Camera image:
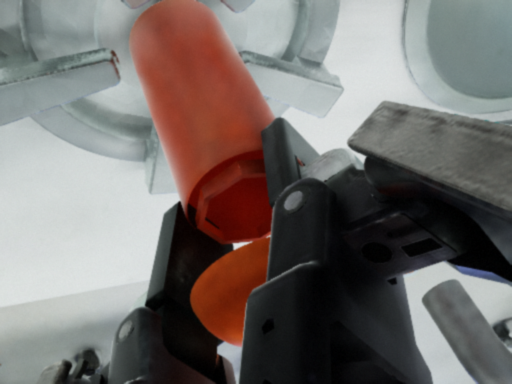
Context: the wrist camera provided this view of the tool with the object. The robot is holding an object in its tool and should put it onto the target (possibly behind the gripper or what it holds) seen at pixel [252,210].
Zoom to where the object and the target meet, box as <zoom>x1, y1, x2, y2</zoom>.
<zoom>90, 74, 400, 384</zoom>
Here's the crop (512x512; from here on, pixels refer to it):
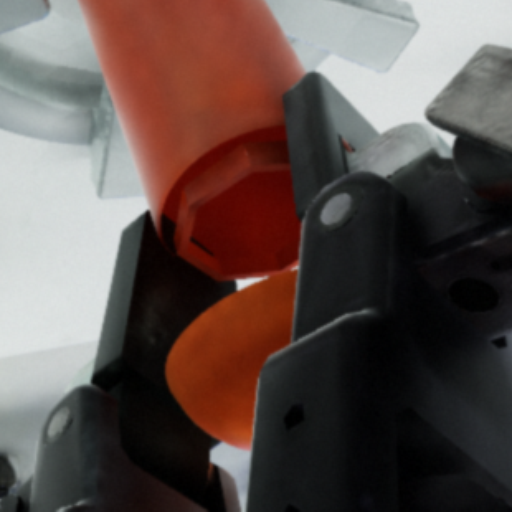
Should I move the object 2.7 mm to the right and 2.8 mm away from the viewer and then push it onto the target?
Yes. It's already straight, so go ahead.
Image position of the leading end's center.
(288,339)
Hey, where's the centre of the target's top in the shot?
(267,224)
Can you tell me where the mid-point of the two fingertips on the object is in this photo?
(254,187)
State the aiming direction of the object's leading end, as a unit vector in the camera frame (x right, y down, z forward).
[-0.28, -0.74, 0.61]
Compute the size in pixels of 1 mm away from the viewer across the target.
3.8
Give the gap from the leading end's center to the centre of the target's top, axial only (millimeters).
22.3 mm
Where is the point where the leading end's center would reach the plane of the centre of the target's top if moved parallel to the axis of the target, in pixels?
(247,220)
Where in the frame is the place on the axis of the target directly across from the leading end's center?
(309,342)
